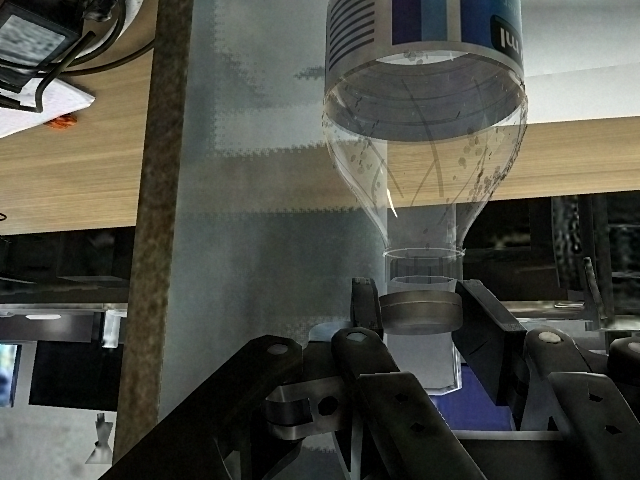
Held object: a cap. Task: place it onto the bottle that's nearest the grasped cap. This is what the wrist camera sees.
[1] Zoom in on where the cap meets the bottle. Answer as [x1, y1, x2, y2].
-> [330, 220, 470, 360]
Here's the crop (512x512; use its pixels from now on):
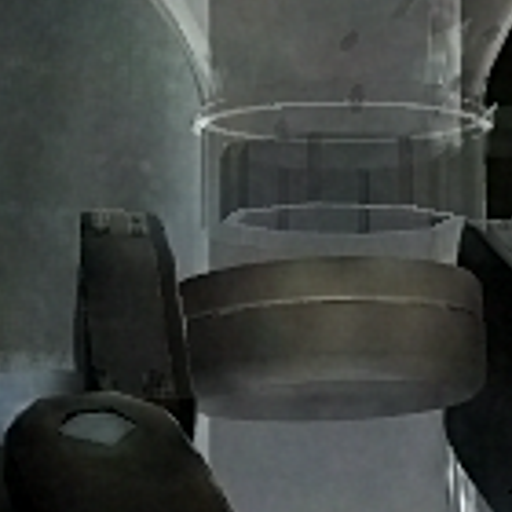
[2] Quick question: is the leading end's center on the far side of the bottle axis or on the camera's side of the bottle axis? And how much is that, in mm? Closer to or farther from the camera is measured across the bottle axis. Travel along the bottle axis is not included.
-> Hard to tell from this view: somewhere between 11.0 mm to the camera's side and 0.0 mm. A closer look or another angle would help.
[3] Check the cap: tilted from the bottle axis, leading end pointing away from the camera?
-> Yes
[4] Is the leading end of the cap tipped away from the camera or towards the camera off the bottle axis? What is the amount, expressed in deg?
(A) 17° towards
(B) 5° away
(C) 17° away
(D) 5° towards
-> B
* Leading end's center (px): (319, 289)
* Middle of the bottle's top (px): (341, 220)
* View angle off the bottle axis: 82°
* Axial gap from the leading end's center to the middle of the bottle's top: 6.1 mm
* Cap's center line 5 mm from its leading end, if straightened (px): (319, 348)
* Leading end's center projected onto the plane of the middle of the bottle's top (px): (318, 217)
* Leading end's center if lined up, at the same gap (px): (342, 292)
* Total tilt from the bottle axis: 6°
